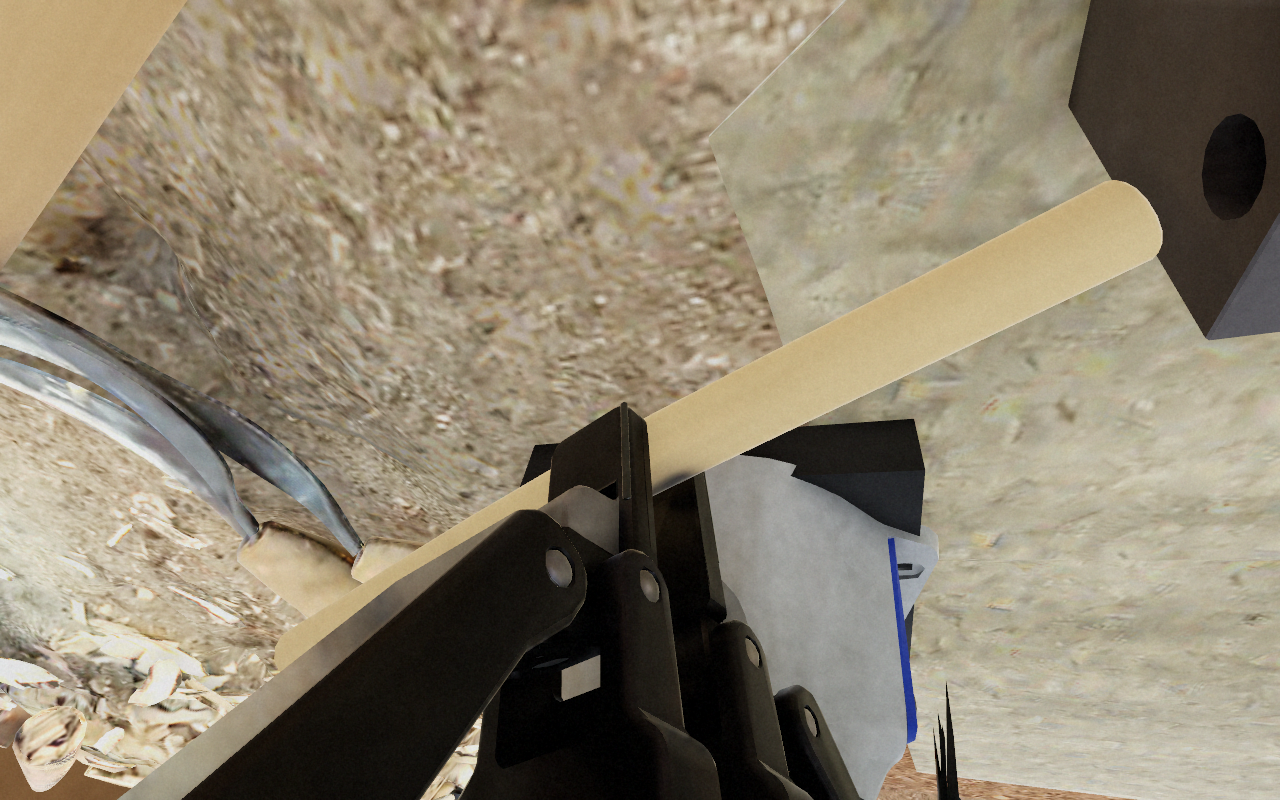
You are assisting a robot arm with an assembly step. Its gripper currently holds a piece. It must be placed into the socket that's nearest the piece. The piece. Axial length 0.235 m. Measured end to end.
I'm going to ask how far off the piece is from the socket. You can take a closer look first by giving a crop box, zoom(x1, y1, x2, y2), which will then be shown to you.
zoom(590, 0, 1280, 690)
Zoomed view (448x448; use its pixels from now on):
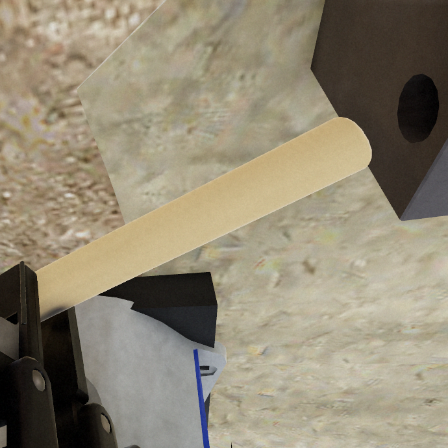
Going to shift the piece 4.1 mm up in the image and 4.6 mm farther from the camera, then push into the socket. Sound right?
No. Swing the piece's back end 21.8° up in the image, pivoting on its leading end. Then make that move, and slide it straight in.
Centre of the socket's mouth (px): (416, 109)
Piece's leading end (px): (356, 139)
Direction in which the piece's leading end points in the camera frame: [0.79, -0.46, -0.41]
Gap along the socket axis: 13.5 mm
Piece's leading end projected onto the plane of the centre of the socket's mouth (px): (429, 125)
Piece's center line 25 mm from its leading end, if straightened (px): (238, 161)
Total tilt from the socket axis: 21.8°
